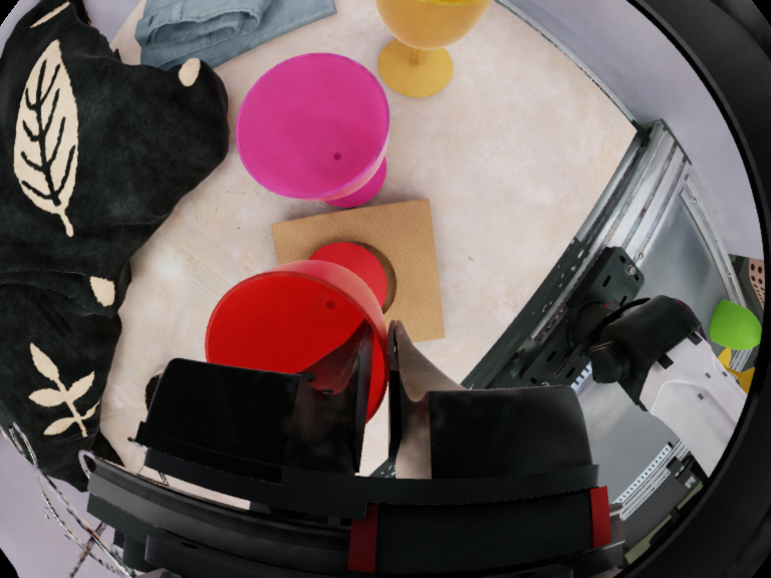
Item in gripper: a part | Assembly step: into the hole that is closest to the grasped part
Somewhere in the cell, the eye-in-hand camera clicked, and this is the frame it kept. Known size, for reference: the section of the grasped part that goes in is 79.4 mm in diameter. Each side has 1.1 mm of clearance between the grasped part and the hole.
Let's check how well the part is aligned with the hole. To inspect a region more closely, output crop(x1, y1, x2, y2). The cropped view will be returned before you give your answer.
crop(240, 230, 440, 430)
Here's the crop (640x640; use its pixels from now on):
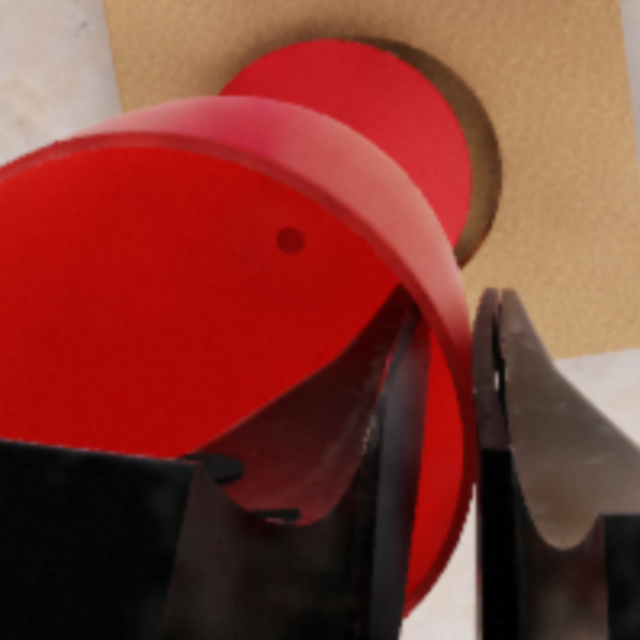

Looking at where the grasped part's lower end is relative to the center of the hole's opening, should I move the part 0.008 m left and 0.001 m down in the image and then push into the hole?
No. That move goes the wrong way. Shift the part 0.008 m right and 0.001 m down in the image. Then push it straight in.
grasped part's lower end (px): (330, 180)
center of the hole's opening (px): (362, 175)
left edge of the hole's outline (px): (225, 176)
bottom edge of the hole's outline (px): (365, 307)
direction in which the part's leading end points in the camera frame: [0.01, -0.22, 0.98]
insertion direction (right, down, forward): [0.00, -0.22, 0.98]
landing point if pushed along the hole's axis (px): (335, 171)
